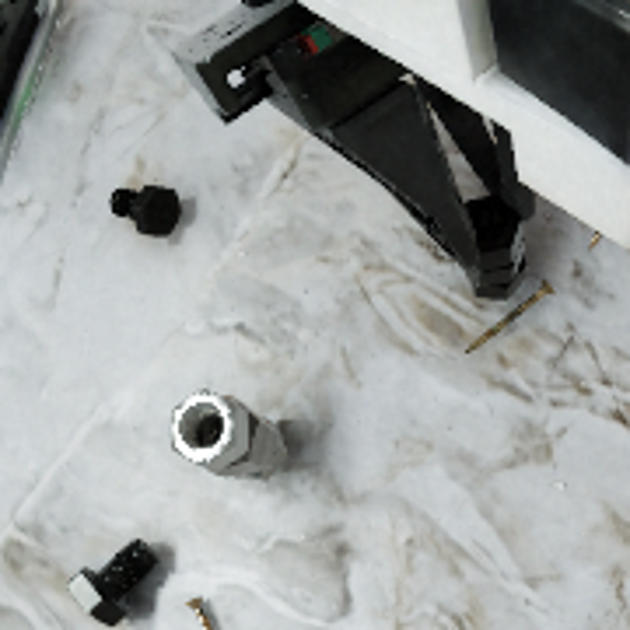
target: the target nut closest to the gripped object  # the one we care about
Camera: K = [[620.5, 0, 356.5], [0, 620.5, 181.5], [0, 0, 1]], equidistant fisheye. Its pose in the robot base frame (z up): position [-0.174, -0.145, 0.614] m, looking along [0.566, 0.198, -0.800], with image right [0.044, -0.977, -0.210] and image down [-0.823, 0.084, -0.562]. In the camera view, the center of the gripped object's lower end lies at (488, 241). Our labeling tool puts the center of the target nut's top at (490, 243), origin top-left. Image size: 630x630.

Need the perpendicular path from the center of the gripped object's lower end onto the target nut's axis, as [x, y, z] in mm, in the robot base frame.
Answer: [0.6, -0.4, 0.0]

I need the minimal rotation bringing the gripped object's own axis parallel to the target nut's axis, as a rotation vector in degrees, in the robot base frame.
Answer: [2, -1, 0]

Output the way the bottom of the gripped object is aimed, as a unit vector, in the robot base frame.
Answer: [-0.02, -0.04, -1.00]

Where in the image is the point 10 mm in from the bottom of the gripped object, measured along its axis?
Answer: (486, 226)

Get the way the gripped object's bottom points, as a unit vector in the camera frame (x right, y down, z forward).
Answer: [0.25, 0.58, 0.78]

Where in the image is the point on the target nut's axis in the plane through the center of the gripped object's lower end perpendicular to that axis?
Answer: (489, 240)

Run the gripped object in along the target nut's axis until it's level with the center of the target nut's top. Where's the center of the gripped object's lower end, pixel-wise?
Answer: (489, 245)

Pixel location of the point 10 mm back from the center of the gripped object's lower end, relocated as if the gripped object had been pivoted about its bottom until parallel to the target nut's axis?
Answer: (487, 226)
